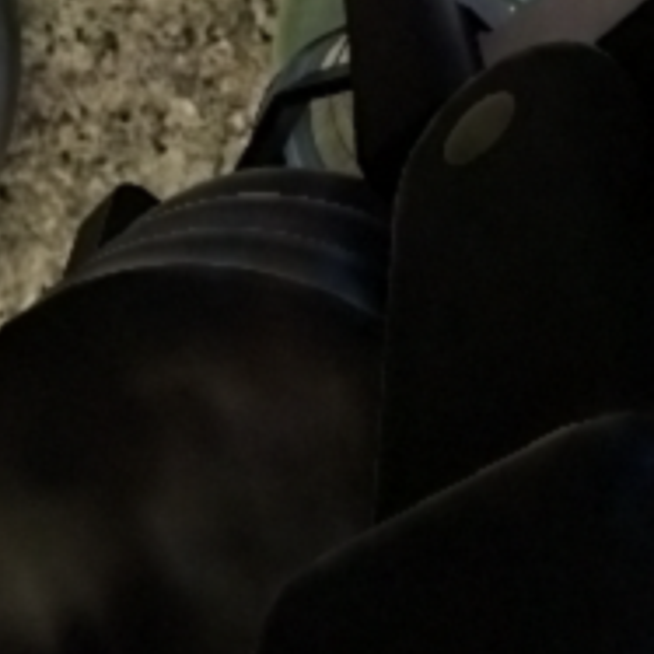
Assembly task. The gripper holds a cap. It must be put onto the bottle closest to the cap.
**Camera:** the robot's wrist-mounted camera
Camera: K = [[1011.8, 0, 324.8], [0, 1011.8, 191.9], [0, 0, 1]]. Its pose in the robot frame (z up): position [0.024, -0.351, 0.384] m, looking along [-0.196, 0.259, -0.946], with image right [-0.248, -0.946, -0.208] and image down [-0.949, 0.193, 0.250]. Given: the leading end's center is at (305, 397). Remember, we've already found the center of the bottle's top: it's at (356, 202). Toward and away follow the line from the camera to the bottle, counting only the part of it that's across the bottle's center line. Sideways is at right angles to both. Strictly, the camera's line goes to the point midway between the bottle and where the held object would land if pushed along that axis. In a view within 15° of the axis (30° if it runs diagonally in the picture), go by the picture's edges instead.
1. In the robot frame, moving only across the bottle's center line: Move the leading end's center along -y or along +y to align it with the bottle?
+y
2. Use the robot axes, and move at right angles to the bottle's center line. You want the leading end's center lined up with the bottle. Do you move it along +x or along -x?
+x
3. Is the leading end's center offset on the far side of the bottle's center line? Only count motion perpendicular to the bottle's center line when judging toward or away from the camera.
Yes
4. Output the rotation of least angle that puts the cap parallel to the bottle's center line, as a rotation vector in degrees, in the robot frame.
[0, 1, 0]
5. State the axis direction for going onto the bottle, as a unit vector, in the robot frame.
[0.00, 0.00, -1.00]
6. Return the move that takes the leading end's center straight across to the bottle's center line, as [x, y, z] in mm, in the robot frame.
[4.0, 1.8, 0.0]
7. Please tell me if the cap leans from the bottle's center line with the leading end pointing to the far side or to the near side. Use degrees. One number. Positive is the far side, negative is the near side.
-1
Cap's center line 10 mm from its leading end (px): (262, 487)
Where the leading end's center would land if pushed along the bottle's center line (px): (386, 240)
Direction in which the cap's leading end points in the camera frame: [0.20, -0.27, 0.94]
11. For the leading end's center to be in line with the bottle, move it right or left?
Left
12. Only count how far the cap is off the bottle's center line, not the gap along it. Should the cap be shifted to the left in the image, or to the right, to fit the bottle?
It should be shifted to the left.
